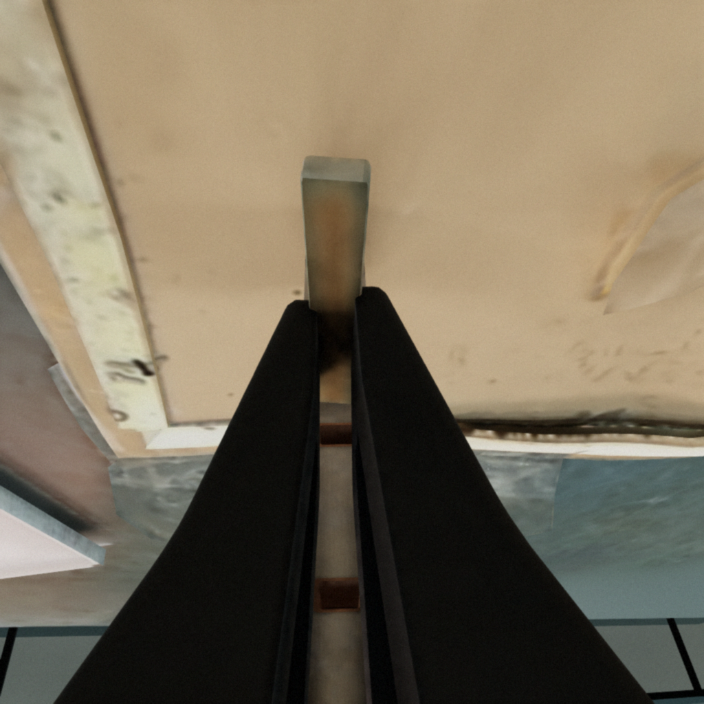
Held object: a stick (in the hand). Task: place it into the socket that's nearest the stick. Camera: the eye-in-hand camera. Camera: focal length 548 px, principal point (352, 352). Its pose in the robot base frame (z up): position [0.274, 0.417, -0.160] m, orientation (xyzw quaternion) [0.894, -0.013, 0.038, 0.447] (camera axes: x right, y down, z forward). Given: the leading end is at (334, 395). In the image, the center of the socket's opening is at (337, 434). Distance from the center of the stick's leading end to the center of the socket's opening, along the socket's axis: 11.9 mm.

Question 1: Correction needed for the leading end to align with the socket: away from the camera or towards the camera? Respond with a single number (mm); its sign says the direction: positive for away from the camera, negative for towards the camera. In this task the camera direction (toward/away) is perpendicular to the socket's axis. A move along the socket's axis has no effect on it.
-0.2
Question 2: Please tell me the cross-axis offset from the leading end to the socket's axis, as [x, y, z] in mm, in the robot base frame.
[0.3, 0.0, 0.2]
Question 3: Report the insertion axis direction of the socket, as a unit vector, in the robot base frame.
[0.00, -1.00, 0.00]
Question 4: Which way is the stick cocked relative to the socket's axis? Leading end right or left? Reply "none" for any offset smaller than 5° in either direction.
none
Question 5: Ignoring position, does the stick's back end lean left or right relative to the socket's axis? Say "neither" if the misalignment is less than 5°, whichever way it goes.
neither
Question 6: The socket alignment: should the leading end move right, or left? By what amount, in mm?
0.3 mm right
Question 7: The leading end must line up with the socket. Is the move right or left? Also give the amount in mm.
0.3 mm right
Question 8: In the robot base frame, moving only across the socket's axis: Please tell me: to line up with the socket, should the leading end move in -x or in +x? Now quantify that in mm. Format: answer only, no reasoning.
0.3 mm +x
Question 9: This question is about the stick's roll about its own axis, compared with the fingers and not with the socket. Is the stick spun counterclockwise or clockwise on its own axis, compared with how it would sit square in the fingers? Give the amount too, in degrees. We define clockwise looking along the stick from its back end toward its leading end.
5° clockwise
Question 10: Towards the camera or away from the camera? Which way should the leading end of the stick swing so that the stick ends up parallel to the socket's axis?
Towards
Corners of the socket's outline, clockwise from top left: (318, 425), (356, 424), (356, 444), (318, 444)
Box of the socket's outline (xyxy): [318, 424, 356, 444]
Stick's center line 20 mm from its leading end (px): (335, 324)
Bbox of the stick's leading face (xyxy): [315, 385, 354, 405]
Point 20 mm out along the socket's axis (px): (336, 365)
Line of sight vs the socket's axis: 28°
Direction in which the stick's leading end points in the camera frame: [-0.03, 0.49, 0.87]
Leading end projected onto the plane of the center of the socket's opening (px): (335, 433)
